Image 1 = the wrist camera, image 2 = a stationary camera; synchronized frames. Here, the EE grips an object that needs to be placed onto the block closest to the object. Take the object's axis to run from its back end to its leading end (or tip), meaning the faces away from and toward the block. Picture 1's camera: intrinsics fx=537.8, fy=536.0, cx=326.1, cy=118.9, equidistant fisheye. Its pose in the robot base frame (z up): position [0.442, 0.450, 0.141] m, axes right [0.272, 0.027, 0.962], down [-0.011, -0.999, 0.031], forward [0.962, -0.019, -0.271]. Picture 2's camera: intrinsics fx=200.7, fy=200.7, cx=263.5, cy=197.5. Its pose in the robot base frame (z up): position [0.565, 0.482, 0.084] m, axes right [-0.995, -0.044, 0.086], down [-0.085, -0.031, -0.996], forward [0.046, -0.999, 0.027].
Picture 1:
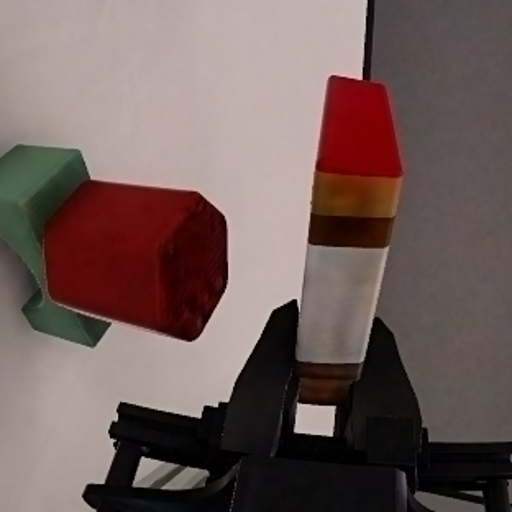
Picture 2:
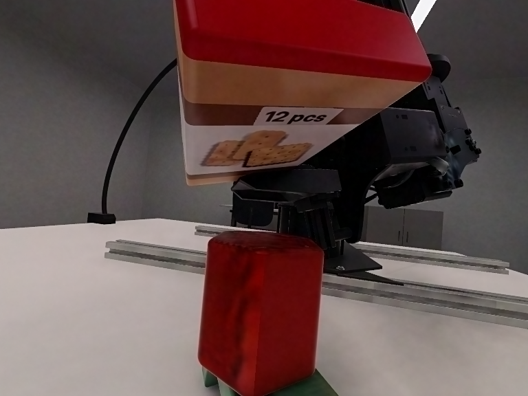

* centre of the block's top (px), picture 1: (199, 268)
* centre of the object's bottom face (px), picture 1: (306, 242)
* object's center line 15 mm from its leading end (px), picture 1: (365, 248)
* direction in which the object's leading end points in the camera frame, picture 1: [-0.99, -0.11, 0.00]
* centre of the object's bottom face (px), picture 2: (264, 153)
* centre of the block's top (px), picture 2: (265, 238)
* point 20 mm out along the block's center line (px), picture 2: (269, 186)
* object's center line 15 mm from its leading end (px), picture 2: (257, 112)
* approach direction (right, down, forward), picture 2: [-0.09, 1.00, -0.03]
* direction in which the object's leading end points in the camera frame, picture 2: [0.18, 0.98, -0.12]
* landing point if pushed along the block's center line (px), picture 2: (257, 242)
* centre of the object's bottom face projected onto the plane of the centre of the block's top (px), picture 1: (203, 230)

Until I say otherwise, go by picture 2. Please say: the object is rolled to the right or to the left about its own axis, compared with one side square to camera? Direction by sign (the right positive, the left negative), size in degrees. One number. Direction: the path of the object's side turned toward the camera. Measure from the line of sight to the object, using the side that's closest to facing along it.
+24

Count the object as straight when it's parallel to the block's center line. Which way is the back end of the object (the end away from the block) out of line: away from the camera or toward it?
Away from the camera

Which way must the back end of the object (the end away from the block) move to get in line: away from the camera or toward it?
Toward it

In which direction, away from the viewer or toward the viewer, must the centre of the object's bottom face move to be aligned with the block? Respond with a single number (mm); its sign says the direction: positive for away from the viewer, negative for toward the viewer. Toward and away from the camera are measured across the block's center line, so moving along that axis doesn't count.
+10.1

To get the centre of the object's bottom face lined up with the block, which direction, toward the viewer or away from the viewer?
away
